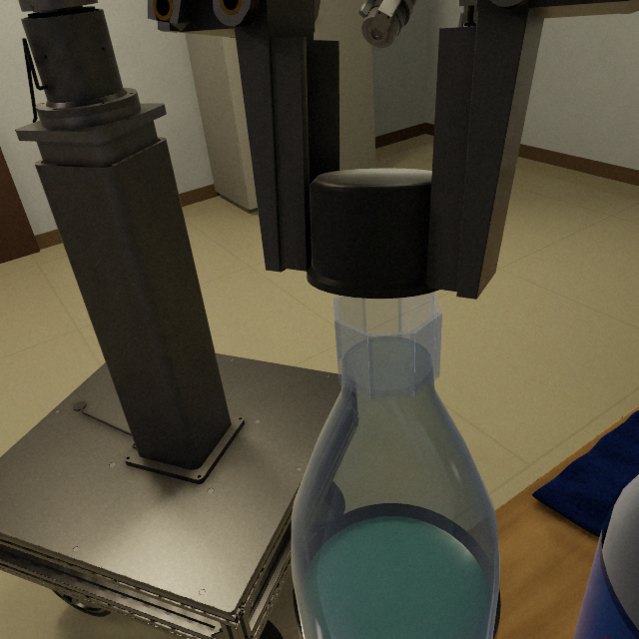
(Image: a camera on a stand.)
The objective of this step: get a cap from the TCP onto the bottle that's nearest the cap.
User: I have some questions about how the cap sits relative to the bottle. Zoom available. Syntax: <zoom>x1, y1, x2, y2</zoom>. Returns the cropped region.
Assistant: <zoom>250, 120, 520, 390</zoom>
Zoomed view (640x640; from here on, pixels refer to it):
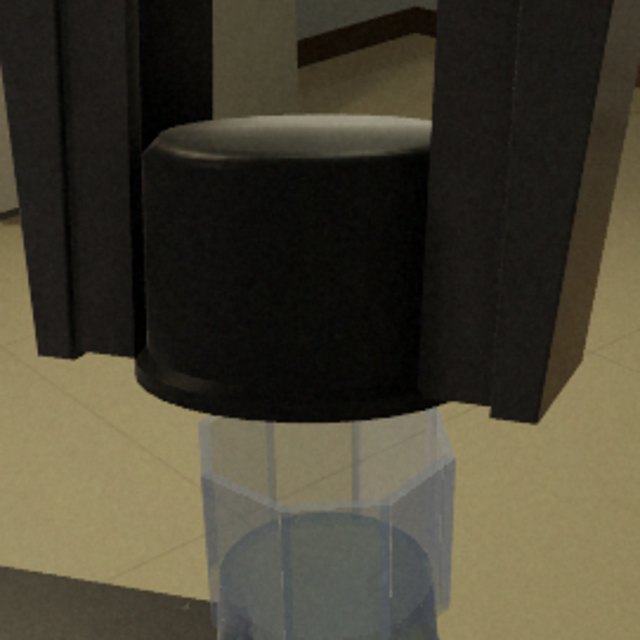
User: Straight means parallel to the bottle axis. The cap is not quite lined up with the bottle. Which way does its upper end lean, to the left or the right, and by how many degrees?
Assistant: To the right, 2.7°
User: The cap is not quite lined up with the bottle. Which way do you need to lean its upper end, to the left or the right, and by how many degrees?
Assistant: To the left, 2.7°
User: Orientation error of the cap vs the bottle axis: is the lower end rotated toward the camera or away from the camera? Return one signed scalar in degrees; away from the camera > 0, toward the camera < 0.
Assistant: -12.1
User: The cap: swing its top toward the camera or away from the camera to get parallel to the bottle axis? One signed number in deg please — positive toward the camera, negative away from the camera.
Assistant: 12.1
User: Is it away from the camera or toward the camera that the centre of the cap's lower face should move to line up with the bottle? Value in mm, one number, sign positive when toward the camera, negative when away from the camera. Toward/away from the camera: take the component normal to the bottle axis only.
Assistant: -4
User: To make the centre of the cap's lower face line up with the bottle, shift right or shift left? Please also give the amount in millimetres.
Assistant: Right, 2 mm
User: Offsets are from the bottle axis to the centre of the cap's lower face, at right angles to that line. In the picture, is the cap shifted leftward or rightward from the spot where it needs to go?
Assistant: It's shifted leftward.
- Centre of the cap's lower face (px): [304, 369]
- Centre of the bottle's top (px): [323, 438]
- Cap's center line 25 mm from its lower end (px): [307, 140]
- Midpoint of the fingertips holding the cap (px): [305, 345]
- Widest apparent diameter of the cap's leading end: 341 px
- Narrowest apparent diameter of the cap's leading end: 97 px
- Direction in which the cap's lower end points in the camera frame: [0.03, 0.94, 0.35]
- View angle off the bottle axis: 58.6 degrees
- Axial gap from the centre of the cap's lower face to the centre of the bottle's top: 11 mm
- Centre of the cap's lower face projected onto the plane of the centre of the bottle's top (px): [307, 455]
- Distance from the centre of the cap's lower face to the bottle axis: 4 mm
